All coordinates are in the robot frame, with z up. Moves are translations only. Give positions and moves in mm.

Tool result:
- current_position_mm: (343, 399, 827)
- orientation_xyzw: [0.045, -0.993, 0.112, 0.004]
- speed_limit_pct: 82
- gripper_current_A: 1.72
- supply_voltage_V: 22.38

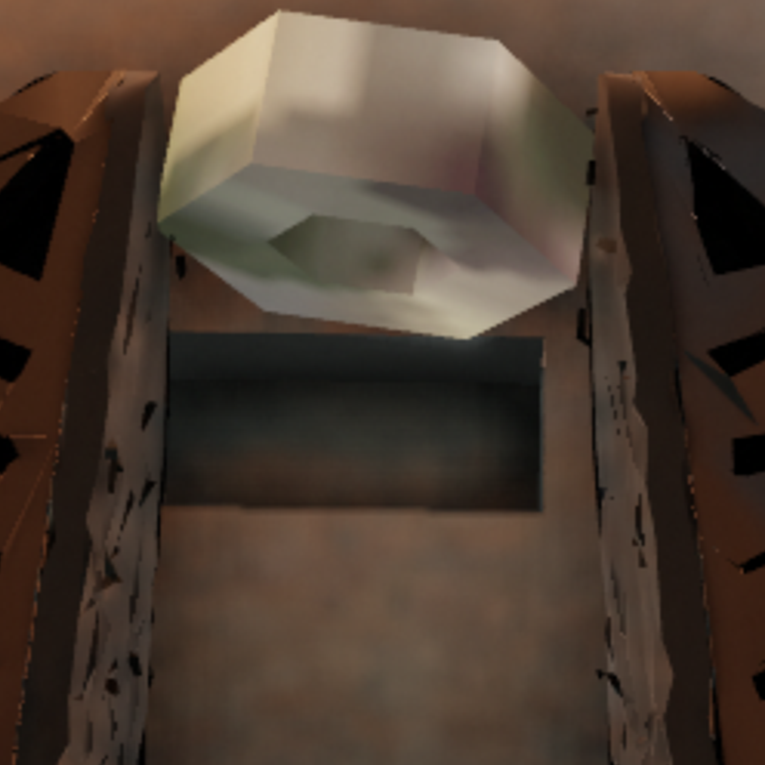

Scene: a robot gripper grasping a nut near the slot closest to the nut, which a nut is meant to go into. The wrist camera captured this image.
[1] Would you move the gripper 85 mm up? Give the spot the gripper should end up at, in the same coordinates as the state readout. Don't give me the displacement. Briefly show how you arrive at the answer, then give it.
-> Now at (343, 399, 827)
Move by (0, 0, 85)
x: 343 + 0 = 343
y: 399 + 0 = 399
z: 827 + 85 = 912
Final answer: (343, 399, 912)
